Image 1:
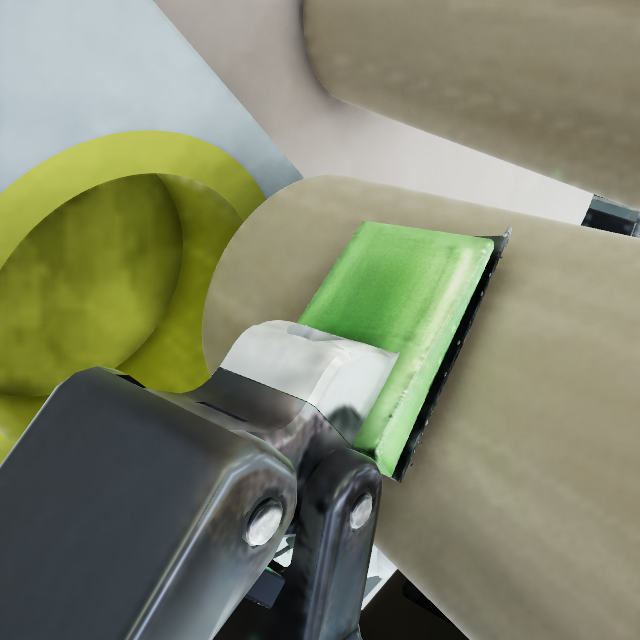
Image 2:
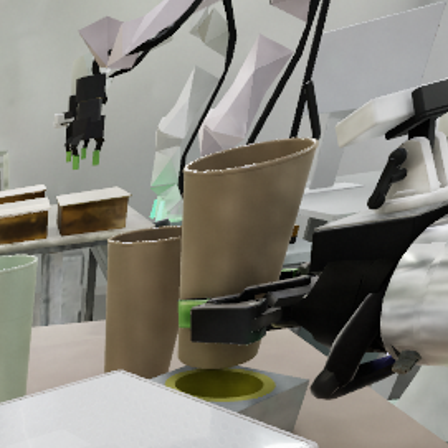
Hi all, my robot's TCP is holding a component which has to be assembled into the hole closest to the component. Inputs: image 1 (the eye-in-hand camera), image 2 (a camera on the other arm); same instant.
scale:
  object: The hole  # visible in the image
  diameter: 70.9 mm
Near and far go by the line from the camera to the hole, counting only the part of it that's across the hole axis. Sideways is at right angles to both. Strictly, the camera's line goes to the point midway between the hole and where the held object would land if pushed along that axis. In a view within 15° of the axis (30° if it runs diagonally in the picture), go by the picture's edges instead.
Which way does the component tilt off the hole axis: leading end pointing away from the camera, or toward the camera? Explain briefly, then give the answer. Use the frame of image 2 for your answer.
If it were straight, the component would be seen about 73° from end-on
It's seen about 67° from end-on
Its rear end leans 73 - 67 = 6° toward the camera, so its leading end points away from the camera
Answer: away
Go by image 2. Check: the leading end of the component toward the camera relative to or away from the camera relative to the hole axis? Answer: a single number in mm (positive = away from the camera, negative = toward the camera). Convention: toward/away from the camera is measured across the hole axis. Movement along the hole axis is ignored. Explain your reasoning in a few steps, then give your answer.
Image 2: leading end at x=216, y=355, hole at x=217, y=383
Image 1: leading end at x=306, y=299, hole at x=141, y=327
Let g be the gap along the axis, d the offset away from image 2's camera, and s the offset to the right in image 2
s ≈ -6.4 mm
In image 2 it looks 26.0 mm out along the axis: 0.94 g + 0.34 d = 26.0
In image 1 it looks -30.9 mm across the axis (down is positive): -0.64 d + 0.76 s = -30.9
Solving: g = 12.9 mm, d = 40.7 mm
Answer: 40.7
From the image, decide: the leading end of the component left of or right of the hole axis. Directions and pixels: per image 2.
left
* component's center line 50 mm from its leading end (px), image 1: x=462, y=382
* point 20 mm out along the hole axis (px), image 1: x=194, y=366
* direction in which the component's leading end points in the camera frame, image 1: [-0.67, -0.37, 0.64]
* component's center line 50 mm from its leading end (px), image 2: x=224, y=301
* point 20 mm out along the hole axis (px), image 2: x=222, y=361
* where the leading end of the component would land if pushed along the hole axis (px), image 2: x=213, y=368
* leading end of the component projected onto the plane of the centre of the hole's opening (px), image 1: x=271, y=280
